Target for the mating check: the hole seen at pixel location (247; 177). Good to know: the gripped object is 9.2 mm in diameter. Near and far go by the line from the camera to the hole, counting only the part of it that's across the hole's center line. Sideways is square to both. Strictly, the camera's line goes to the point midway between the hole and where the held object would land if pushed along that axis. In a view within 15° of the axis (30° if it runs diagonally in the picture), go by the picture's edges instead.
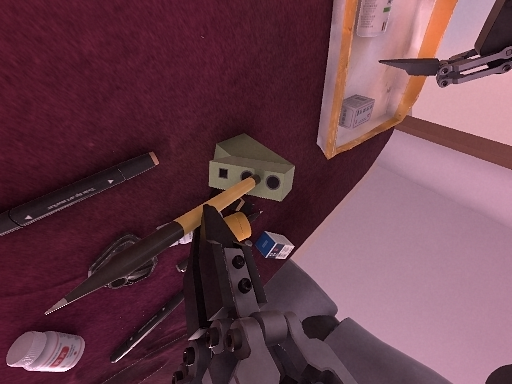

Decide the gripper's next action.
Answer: Tilt the gripped object's tail end 5° towards the camera, pivoting on its leading end. Move the gripped object 0.46 cm up in the image and 0.72 cm away from the camera. Then guide it straight in.
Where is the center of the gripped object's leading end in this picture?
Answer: (256, 179)
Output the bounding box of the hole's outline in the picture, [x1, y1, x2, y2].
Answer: [241, 171, 252, 183]
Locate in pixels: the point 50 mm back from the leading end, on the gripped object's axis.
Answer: (224, 199)
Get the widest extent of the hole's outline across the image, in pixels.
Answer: 12 px
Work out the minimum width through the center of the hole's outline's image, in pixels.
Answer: 11 px
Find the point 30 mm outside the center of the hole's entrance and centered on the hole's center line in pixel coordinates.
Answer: (231, 185)
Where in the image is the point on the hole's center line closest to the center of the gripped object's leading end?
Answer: (246, 177)
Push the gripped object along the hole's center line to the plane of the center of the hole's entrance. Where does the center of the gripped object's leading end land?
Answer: (256, 178)
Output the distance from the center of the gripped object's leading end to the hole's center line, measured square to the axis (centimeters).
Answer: 0.85 cm
